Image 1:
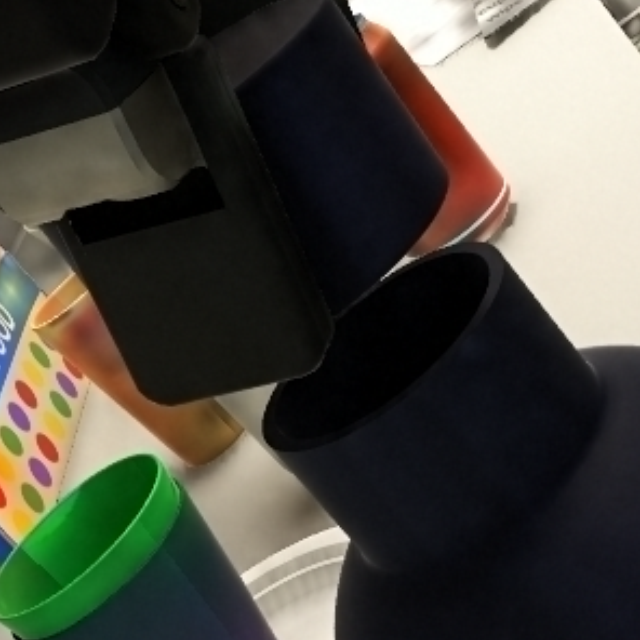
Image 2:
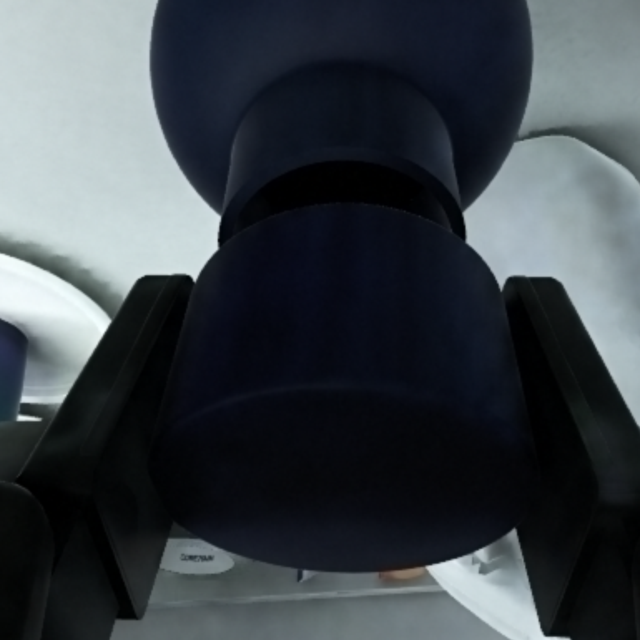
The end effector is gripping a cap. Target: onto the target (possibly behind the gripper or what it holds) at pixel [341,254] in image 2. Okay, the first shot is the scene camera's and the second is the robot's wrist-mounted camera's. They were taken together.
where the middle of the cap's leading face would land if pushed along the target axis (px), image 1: (367, 350)
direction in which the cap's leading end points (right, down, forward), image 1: [0.55, 0.78, 0.28]
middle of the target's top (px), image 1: (378, 342)
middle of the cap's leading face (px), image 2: (344, 328)
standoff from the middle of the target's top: 1.3 cm
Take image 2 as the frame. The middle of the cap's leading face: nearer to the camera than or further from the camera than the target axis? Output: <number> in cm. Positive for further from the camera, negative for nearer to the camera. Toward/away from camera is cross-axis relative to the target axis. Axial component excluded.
0.2
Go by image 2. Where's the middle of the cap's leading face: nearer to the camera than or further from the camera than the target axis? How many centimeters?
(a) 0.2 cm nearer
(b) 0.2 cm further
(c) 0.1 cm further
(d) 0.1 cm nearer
b
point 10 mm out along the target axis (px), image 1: (328, 281)
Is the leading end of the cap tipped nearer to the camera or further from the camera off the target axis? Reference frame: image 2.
further
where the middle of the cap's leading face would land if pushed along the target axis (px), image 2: (344, 262)
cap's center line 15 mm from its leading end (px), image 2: (342, 418)
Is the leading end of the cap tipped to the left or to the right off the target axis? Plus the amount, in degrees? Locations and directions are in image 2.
1.5° right
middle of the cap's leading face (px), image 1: (301, 271)
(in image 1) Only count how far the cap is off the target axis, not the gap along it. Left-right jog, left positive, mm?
-2 mm
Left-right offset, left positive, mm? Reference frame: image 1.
2 mm
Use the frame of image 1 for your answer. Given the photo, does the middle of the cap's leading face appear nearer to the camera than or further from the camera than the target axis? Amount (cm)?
0.0 cm
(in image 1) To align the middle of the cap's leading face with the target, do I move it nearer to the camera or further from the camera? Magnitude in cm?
0.0 cm
